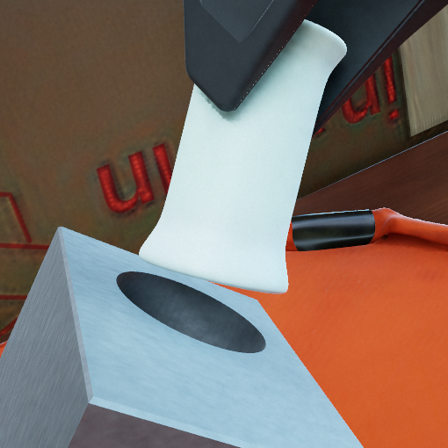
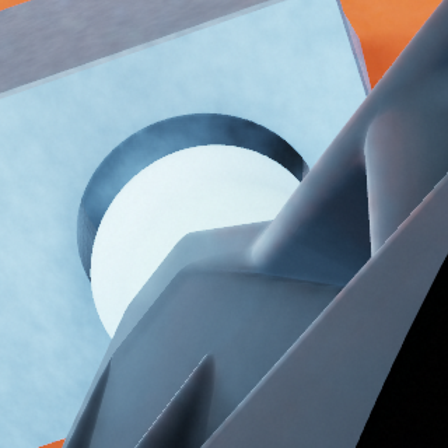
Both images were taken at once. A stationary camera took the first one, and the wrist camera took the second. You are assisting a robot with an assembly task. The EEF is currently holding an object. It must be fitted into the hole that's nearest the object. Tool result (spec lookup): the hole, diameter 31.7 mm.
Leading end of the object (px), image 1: x=212, y=276
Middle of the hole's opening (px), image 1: x=192, y=310
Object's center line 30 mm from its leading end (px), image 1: x=249, y=125
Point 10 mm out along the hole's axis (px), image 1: x=214, y=265
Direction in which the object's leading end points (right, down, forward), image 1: [-0.24, 0.97, 0.03]
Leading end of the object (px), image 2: x=209, y=262
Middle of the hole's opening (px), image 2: x=201, y=229
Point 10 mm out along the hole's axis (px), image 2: x=208, y=266
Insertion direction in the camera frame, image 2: [-0.11, -0.30, 0.95]
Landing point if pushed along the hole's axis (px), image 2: x=204, y=233
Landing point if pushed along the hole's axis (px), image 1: x=195, y=311
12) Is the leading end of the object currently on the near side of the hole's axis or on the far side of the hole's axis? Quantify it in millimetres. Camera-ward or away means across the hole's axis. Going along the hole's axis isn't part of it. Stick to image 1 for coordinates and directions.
Far side, 0.3 mm
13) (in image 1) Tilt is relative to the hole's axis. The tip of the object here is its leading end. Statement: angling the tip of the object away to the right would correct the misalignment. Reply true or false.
false
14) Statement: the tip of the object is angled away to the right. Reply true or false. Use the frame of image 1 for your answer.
true
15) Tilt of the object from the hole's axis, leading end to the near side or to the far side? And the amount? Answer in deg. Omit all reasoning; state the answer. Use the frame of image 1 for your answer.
Near side, 9.1°
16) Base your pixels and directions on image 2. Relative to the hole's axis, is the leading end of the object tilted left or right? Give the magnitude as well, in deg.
Left, 11.0°
